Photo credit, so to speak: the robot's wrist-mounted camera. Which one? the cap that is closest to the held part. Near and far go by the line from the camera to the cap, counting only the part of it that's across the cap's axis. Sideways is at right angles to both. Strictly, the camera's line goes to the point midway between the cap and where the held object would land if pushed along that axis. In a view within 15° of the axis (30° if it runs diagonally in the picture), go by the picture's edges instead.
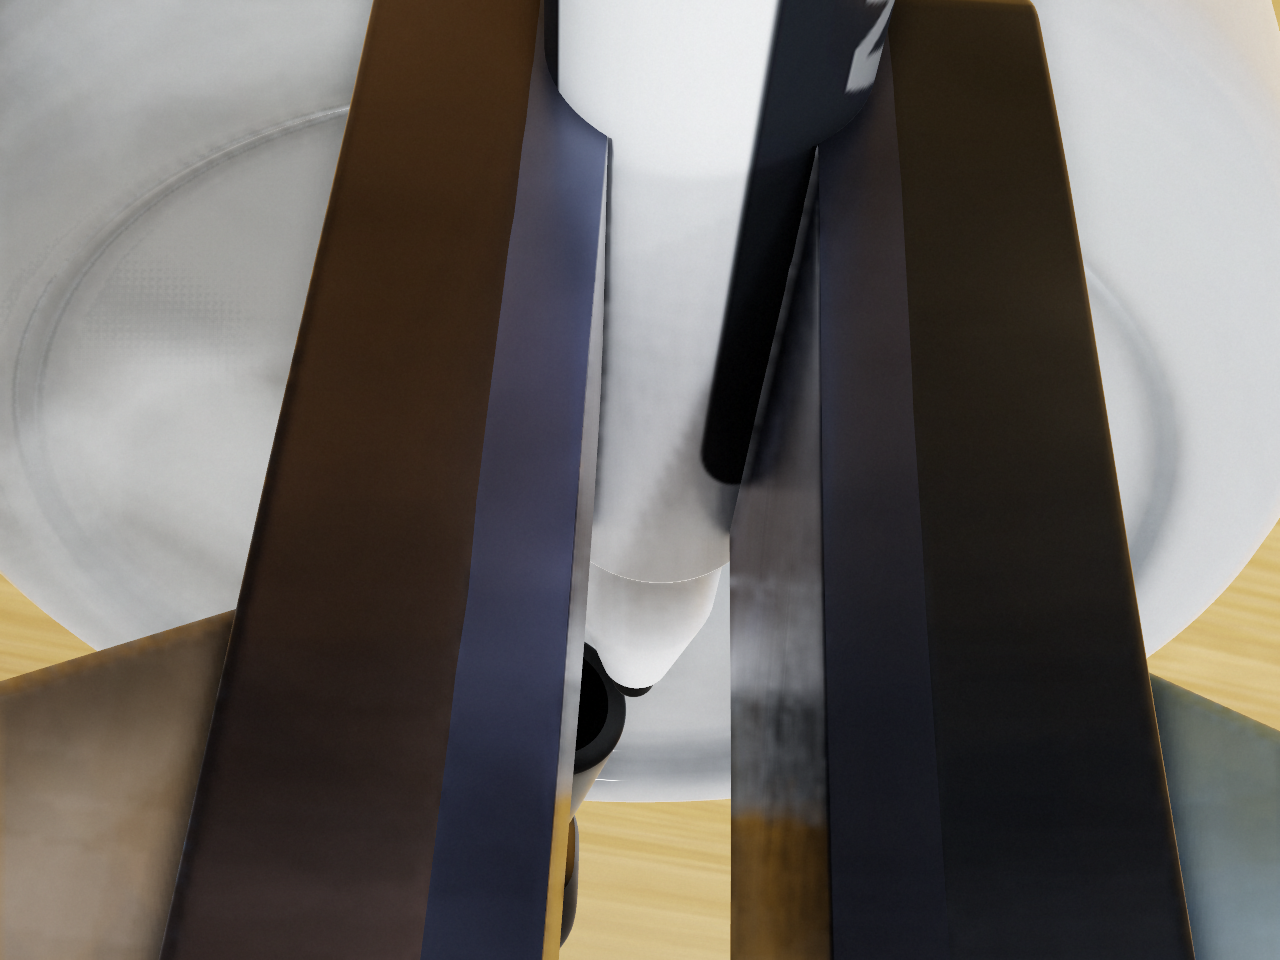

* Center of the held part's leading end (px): [632, 689]
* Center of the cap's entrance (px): [548, 697]
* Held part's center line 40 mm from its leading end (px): [693, 186]
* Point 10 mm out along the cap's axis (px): [589, 614]
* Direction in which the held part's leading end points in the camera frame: [-0.06, 0.54, 0.84]
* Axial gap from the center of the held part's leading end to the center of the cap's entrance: 5.8 mm
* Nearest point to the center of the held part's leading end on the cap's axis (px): [571, 651]
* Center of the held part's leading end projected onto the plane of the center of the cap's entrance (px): [605, 734]
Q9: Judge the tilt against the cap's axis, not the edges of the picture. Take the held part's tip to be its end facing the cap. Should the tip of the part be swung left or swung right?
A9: It should be swung left.
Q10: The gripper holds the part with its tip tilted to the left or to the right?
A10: The tip is tilted to the right.
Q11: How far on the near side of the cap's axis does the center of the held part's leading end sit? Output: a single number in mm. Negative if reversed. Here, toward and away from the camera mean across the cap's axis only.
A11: 0.3
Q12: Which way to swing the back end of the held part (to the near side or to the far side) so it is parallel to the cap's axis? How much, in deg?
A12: Far side, 8°
